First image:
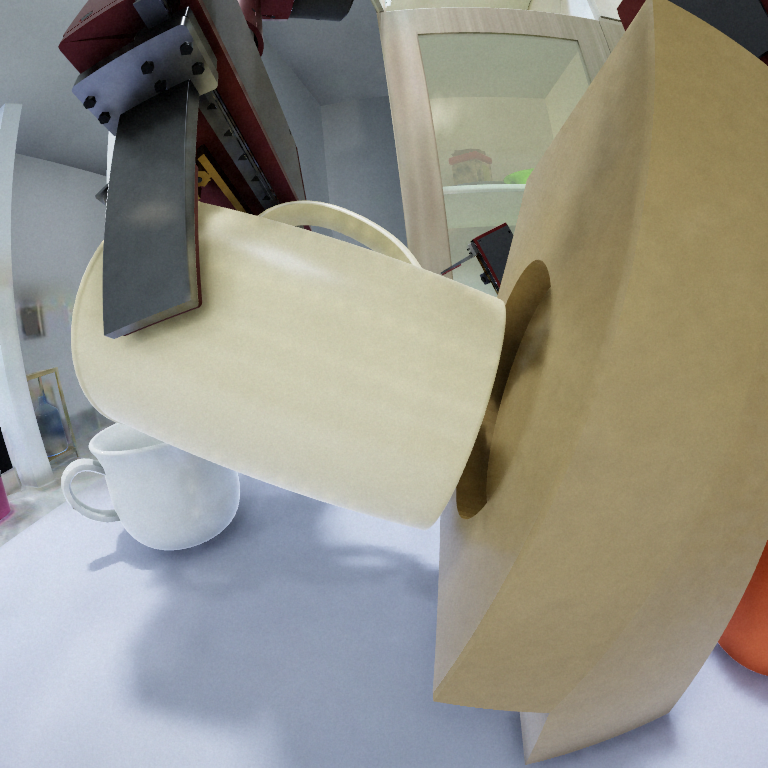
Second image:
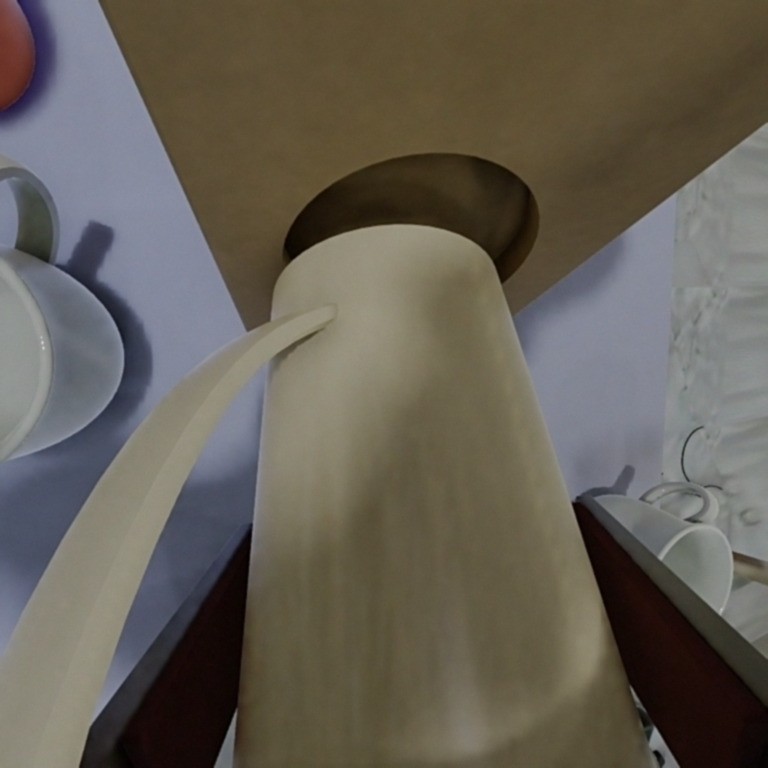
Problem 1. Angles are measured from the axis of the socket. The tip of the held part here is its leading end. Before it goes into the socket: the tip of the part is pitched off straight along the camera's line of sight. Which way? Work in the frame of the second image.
Away from the lens

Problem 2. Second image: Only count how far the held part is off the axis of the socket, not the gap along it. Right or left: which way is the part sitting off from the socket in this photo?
left

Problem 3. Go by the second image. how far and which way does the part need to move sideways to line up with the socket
8.4 mm right

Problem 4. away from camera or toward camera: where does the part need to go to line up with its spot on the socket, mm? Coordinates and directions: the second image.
toward camera, 8.8 mm
